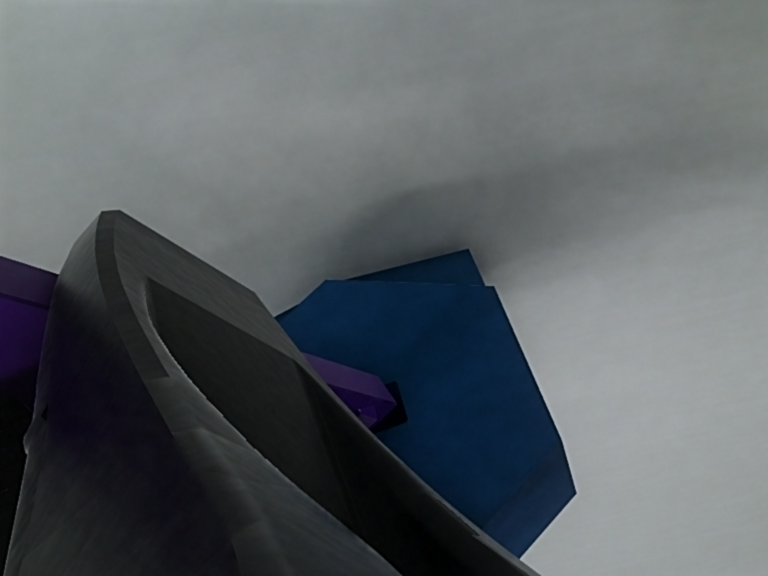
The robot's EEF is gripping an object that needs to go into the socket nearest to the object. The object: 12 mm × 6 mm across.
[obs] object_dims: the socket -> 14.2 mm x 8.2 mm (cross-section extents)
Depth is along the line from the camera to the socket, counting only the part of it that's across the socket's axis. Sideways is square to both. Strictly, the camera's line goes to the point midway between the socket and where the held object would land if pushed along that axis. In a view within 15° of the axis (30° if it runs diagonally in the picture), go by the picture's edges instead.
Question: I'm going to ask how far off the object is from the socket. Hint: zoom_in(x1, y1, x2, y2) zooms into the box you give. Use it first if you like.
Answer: zoom_in(270, 340, 480, 550)
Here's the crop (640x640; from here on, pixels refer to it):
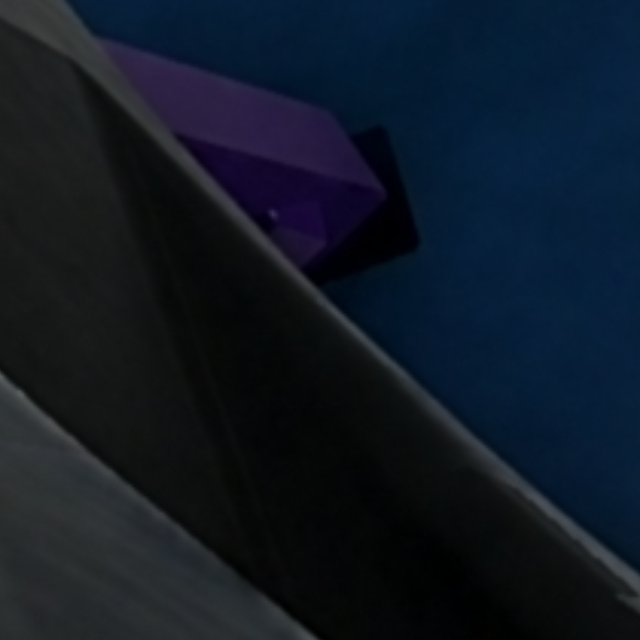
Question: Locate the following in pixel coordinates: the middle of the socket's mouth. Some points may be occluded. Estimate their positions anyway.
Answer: (274, 232)
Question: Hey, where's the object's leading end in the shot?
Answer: (277, 231)
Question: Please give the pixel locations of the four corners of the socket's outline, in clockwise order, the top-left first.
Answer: (134, 216), (384, 123), (422, 248), (160, 345)
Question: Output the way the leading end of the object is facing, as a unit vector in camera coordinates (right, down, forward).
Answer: [0.50, 0.25, 0.83]
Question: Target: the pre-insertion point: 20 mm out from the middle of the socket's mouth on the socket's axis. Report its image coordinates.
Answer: (141, 9)
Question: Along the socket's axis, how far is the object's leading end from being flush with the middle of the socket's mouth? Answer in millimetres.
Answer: 3.6 mm
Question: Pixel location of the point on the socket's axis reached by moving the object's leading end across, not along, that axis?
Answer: (252, 195)
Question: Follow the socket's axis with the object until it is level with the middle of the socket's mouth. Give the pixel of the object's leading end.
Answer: (298, 268)
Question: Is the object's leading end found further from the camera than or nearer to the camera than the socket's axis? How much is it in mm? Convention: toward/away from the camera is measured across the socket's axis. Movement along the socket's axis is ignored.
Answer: nearer, 2.7 mm
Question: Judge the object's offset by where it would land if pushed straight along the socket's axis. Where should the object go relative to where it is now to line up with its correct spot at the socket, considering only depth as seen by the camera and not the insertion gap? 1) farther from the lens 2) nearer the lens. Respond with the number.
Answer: 1
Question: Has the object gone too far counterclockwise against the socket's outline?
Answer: Yes
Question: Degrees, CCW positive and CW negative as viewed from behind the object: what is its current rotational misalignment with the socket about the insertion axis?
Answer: 14°
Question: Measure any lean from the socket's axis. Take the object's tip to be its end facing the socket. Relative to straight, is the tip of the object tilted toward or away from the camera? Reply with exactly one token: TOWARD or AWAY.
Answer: AWAY
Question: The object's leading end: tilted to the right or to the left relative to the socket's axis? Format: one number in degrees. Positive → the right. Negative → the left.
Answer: 23
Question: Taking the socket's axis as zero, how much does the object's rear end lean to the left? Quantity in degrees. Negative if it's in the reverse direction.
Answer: 23
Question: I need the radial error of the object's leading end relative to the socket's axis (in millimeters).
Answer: 2.7 mm
